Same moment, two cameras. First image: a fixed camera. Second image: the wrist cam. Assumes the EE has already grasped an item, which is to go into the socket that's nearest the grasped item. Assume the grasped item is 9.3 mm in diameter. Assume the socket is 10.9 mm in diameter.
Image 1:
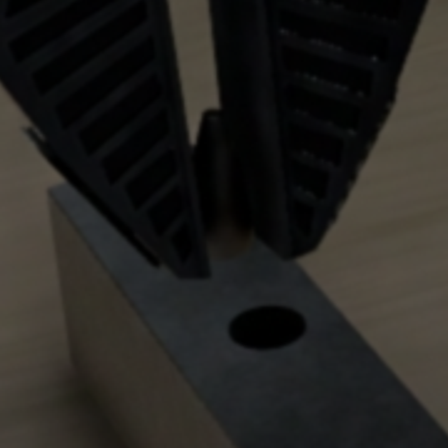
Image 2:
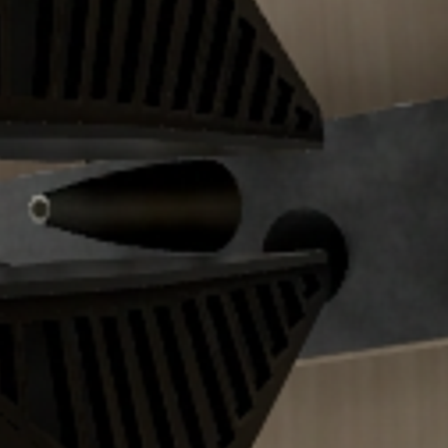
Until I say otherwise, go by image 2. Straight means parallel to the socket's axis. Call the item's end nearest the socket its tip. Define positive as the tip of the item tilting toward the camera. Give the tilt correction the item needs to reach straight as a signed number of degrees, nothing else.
-5

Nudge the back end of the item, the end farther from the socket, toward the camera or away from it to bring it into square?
Toward the camera

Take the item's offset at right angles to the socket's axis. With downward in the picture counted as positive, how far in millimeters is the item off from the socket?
-5.6 mm
